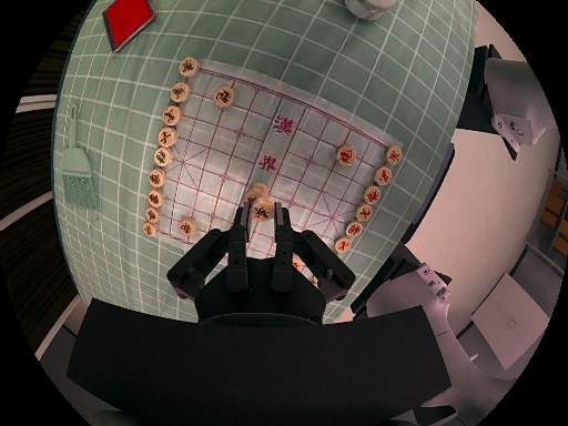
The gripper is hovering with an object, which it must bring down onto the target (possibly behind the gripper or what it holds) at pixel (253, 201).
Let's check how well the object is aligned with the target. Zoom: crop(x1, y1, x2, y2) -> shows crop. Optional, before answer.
crop(200, 140, 320, 260)
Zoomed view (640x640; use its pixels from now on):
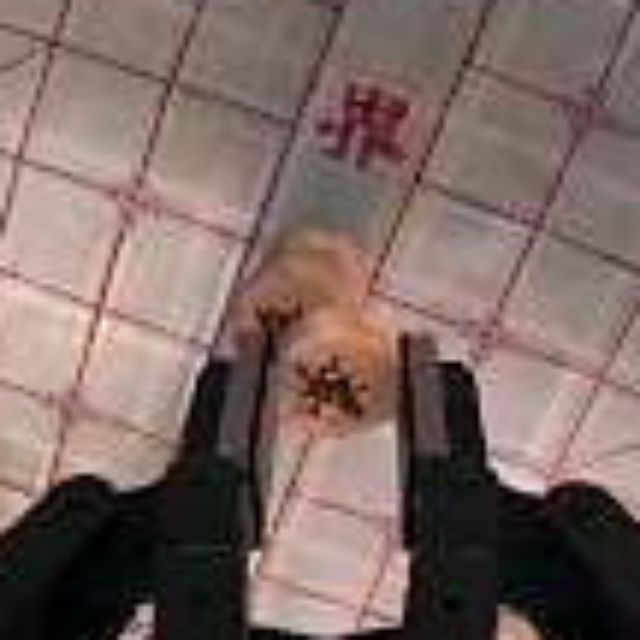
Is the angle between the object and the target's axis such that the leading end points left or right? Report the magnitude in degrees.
Can't tell exactly from this view: somewhere between 16° left and 12° right. I'd look again from closer, or from another side.
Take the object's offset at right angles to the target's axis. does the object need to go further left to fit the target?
yes
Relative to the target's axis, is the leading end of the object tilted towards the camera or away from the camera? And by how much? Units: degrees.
Can't tell exactly from this view: somewhere between 24° towards and 5° away. A closer look or another angle would help.
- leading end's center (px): (337, 358)
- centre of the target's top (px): (289, 332)
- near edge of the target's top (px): (305, 274)
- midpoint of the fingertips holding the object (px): (336, 394)
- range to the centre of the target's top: 21.0 cm
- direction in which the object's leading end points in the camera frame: [-0.06, -0.60, 0.80]
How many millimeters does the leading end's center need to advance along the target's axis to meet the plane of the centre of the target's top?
Unclear from this far: about 0 to 9 mm. A closer look would help.
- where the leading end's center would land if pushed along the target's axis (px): (340, 347)
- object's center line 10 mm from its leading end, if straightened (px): (333, 378)
